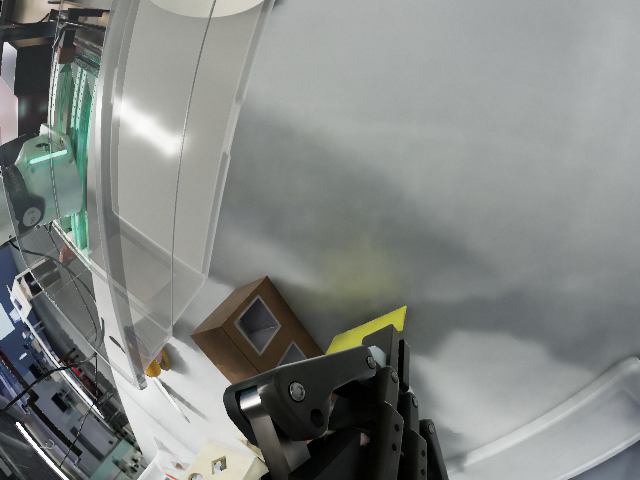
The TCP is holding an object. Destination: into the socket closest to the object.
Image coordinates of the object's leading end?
(338, 360)

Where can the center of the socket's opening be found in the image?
(294, 368)

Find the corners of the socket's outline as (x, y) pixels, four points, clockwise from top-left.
(292, 343), (311, 366), (297, 394), (275, 370)

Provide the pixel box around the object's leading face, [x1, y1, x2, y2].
[321, 336, 352, 386]

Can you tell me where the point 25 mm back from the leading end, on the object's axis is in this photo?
(367, 350)

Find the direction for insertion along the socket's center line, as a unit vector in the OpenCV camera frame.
[-0.78, 0.37, 0.50]

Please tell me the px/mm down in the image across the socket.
1.3

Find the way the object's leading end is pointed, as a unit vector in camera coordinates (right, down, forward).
[-0.75, 0.47, 0.46]

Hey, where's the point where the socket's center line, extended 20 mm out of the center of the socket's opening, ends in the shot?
(315, 365)

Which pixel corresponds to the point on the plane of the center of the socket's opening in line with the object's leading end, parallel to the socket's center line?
(303, 366)

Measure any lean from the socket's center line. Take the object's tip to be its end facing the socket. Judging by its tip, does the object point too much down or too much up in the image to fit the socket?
down

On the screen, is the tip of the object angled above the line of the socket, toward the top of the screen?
No

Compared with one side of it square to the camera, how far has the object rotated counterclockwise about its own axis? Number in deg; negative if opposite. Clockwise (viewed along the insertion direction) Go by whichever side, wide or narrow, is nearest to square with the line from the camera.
31

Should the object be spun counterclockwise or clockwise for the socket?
Counterclockwise

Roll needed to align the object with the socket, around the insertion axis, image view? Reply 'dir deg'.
ccw 6

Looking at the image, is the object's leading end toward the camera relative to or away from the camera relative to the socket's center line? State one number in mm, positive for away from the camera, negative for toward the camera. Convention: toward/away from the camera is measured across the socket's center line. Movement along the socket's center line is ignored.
9.6

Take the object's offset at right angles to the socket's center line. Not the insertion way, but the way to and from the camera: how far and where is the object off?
9.6 mm too far from the camera
